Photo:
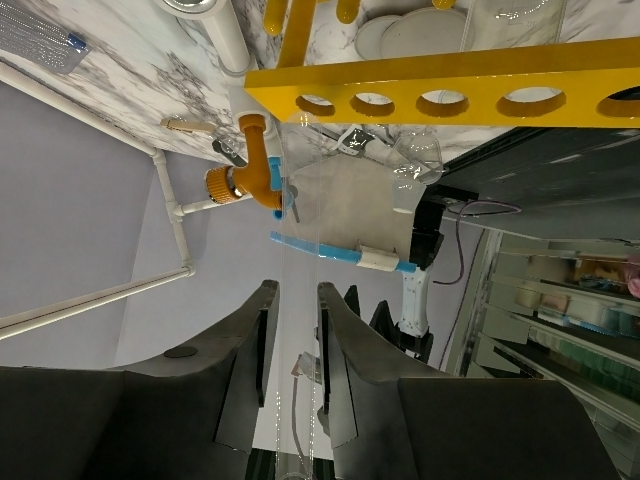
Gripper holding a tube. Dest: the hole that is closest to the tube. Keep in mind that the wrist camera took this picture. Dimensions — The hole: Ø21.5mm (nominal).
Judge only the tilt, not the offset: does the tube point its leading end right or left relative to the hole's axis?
left

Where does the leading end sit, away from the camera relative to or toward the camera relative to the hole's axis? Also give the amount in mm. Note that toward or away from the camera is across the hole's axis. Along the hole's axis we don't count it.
toward, 6.3 mm

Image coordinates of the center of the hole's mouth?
(315, 106)

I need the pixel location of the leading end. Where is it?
(303, 113)

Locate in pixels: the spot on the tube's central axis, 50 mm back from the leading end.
(300, 210)

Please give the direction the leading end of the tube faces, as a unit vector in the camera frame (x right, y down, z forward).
[0.03, -1.00, -0.03]

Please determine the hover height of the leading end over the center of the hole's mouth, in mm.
7.7 mm

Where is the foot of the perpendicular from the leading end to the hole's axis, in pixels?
(312, 120)

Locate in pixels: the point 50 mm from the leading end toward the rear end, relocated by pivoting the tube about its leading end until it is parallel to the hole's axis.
(282, 207)

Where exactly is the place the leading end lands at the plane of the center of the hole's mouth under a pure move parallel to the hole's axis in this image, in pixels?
(306, 98)
